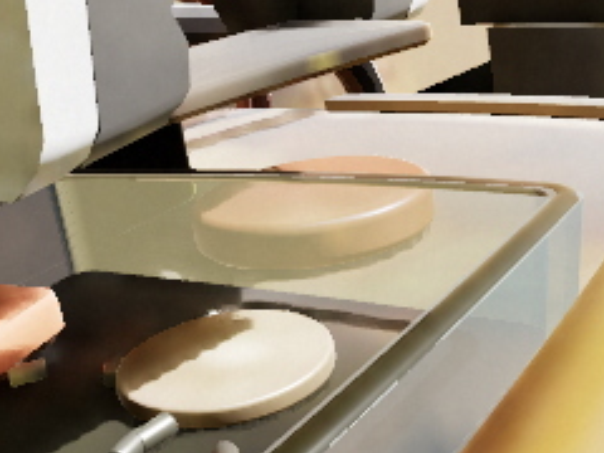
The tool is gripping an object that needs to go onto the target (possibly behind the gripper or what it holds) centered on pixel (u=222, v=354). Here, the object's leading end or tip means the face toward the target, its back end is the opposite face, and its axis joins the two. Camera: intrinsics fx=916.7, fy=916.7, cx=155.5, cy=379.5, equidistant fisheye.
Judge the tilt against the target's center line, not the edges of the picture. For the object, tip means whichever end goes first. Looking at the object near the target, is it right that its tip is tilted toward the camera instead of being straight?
No
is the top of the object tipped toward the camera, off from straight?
yes
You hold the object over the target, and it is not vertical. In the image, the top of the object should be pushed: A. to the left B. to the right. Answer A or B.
A
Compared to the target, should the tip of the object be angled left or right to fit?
Right.
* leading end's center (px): (250, 74)
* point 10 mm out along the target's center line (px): (201, 250)
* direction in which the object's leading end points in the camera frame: [0.17, 0.87, 0.47]
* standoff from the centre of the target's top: 24.1 mm
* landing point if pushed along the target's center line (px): (297, 341)
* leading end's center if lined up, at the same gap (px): (167, 89)
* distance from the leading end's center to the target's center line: 6.8 mm
